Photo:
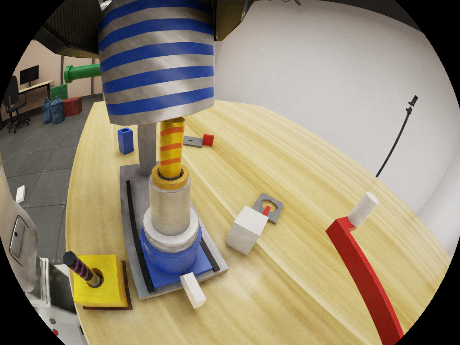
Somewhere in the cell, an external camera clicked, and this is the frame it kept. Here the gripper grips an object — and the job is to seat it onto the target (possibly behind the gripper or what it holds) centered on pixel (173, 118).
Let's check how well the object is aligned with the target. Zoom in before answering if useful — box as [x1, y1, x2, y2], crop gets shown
[90, 20, 270, 200]
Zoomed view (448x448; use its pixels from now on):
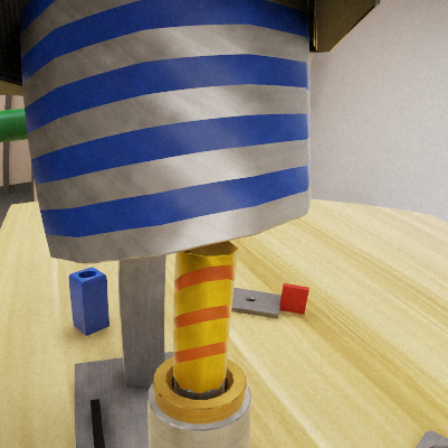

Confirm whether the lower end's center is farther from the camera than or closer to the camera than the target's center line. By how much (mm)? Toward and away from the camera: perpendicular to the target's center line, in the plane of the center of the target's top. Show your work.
Lower end at [180, 215], target at [207, 245]
Gap along the axis ≈ 6.7 mm
Pushed straight on, it lands at [177, 251]
Its miss has a component of 6.7 px closer to the camera
Scale that way ≈ 1.72 px/mm
Offset = 6.7 / 1.72 = 3.9 mm
Answer: Closer, 3.9 mm

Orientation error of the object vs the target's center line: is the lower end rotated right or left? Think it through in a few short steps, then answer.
Lower end at [180, 215]
30 mm back along its center line: [167, 49]
If it were straight, that would be at [205, 47]
The difference has a component of 38.5 px left
At about 6.01 px/mm, that's 38.5 / 6.01 = 6.4 mm
Its rear end leans asin(6.4 / 30) = 12° that way, so its lower end points right
Answer: Right

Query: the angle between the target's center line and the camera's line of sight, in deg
72 deg

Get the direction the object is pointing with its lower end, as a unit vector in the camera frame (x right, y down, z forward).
[-0.01, 0.81, 0.59]

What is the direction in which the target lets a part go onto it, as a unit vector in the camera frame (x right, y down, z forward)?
[-0.23, 0.80, 0.55]
